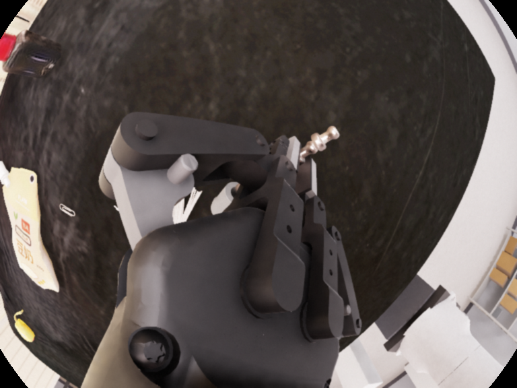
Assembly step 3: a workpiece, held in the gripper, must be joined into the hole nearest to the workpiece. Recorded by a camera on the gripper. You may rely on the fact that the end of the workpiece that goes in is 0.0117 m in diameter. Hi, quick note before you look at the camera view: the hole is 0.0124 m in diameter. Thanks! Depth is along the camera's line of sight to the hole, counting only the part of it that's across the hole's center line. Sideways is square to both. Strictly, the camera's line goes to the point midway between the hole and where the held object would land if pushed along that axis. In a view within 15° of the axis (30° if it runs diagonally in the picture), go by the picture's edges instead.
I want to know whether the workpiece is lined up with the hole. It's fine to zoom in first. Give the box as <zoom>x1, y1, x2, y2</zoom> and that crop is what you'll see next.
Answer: <zoom>190, 110, 290, 210</zoom>
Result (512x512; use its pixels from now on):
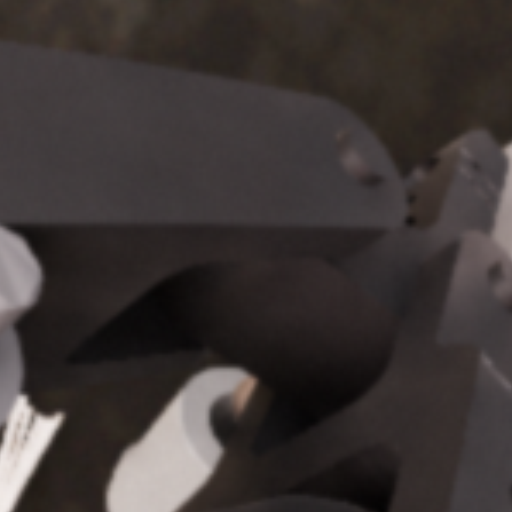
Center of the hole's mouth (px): [246, 428]
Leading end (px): [255, 419]
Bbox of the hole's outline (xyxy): [209, 392, 282, 464]
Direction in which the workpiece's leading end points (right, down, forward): [-0.75, 0.46, 0.48]
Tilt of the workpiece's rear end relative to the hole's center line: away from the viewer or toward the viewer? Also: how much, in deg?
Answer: Away, 11.4°
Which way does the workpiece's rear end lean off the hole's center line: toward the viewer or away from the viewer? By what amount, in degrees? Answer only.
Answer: Away, 11.4°
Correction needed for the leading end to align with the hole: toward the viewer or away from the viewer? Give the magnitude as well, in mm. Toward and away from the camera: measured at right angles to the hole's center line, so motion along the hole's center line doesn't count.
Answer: Toward, 0.3 mm
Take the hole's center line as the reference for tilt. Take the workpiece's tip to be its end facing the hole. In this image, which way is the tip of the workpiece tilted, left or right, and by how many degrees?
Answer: Left, 11.5 degrees
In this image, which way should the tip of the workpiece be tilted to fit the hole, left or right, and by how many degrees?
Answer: Right, 11.5 degrees
